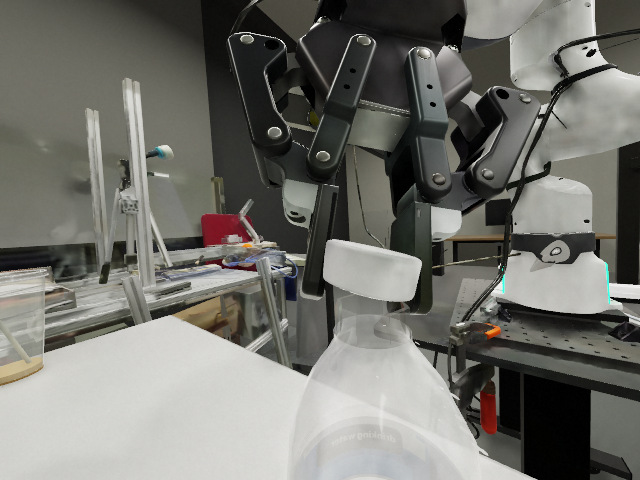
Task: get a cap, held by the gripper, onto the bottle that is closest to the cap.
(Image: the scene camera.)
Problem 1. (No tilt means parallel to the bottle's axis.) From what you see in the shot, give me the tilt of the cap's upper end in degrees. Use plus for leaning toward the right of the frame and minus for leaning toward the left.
15°
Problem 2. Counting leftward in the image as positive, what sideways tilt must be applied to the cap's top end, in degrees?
15°
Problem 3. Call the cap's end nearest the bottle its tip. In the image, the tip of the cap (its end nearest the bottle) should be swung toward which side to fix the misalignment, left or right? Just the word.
right
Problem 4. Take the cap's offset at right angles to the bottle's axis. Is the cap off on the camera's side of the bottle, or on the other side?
the camera's side
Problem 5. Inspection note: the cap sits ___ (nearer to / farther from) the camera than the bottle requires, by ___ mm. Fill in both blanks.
Nearer to, 2.1 mm
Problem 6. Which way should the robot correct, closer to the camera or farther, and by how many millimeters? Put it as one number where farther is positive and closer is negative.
+2.1 mm
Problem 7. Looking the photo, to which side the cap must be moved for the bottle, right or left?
Right
